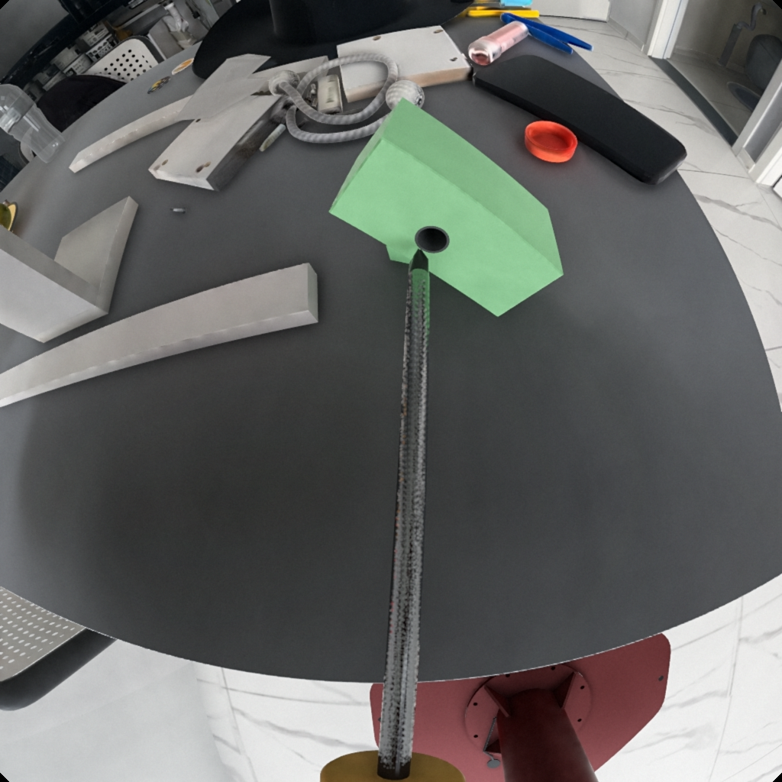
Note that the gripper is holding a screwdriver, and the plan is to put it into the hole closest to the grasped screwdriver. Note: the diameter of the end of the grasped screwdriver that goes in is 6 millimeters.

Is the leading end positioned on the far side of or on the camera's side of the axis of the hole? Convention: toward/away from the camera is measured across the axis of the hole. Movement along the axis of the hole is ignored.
Far side

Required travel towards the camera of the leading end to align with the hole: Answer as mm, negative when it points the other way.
3

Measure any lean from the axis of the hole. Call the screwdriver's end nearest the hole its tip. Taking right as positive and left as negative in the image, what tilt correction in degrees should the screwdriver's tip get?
5.3°

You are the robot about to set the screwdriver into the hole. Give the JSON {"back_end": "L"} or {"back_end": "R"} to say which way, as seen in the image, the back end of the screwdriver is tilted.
{"back_end": "R"}

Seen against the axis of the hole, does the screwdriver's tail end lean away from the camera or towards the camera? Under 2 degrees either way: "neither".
neither

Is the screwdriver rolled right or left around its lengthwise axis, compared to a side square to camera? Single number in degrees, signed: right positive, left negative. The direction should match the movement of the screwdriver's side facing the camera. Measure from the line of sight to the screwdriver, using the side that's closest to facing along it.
23.1

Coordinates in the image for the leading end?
(419, 250)

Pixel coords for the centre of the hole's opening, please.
(432, 239)

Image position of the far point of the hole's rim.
(430, 251)

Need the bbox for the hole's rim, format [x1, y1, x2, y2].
[417, 227, 446, 251]

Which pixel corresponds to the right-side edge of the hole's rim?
(446, 242)

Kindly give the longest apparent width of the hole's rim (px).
30

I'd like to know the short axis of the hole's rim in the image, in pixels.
23

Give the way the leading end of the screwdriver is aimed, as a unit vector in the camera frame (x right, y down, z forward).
[0.06, -0.86, 0.50]

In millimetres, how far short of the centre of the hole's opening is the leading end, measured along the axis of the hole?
3 mm

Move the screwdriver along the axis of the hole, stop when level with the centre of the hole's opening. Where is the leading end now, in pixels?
(420, 244)

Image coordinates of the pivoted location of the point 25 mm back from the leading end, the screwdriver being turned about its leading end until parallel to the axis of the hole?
(408, 310)
